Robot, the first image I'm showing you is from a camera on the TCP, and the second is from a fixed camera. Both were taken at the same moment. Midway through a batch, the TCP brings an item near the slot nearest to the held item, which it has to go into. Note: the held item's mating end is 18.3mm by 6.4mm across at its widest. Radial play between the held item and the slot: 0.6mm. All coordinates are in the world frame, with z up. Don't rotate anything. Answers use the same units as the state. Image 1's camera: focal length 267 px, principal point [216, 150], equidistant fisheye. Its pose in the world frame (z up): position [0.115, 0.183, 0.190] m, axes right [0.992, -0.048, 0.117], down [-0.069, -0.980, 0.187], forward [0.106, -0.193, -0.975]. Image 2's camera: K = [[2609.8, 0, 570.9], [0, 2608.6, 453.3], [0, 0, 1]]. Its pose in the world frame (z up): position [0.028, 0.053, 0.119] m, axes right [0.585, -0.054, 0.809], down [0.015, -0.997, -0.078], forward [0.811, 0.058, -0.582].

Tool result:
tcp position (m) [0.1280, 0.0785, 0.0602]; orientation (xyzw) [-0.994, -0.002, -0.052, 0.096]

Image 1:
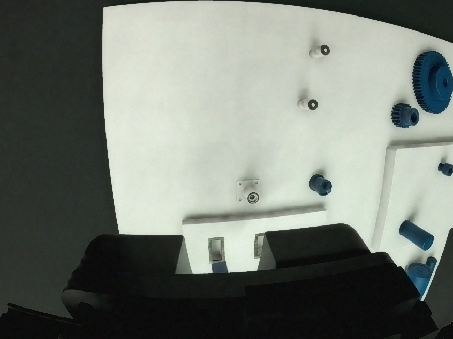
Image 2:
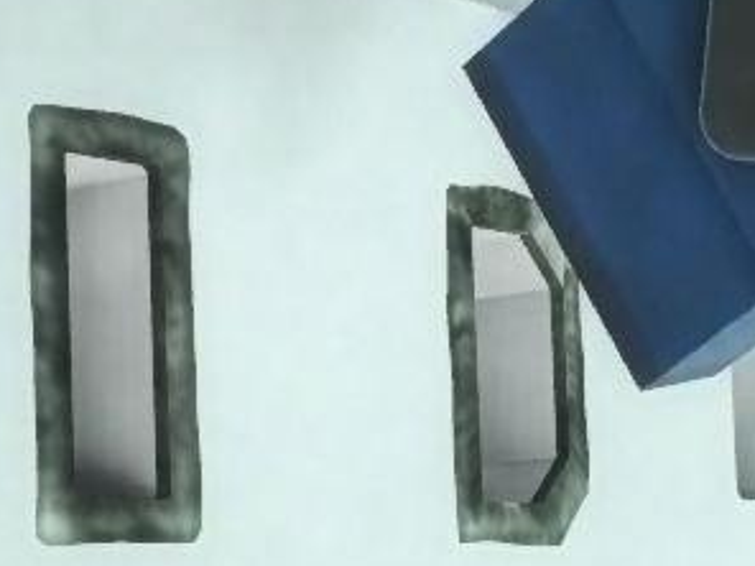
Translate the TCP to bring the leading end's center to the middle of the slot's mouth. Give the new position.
[0.1285, 0.0769, 0.0276]

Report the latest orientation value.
[-0.994, -0.002, -0.052, 0.096]
